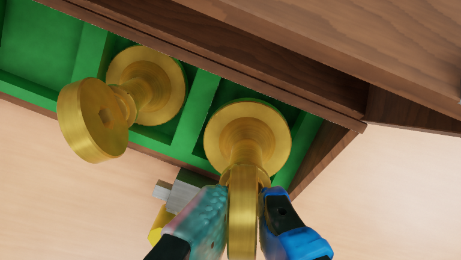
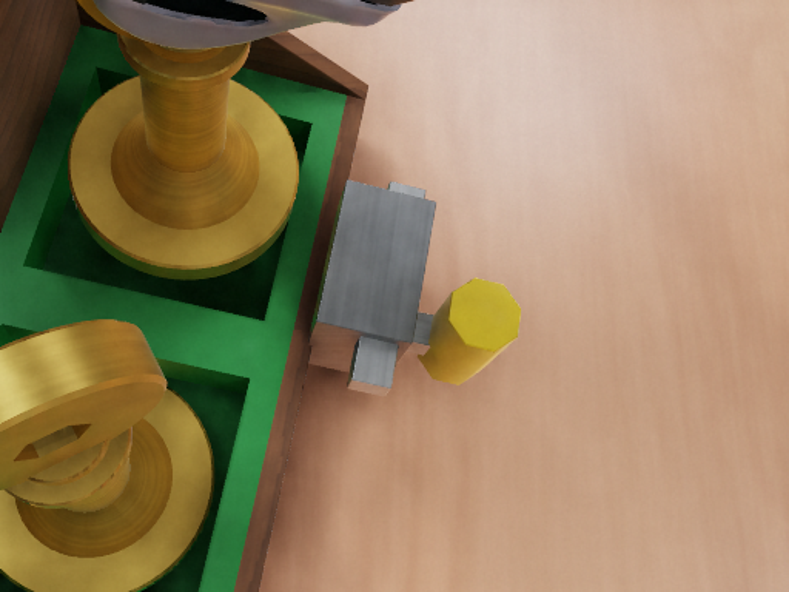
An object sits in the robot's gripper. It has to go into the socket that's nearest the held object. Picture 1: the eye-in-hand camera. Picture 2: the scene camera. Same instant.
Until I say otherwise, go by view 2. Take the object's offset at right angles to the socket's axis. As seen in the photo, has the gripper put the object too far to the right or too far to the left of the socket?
It has put it too far to the right.
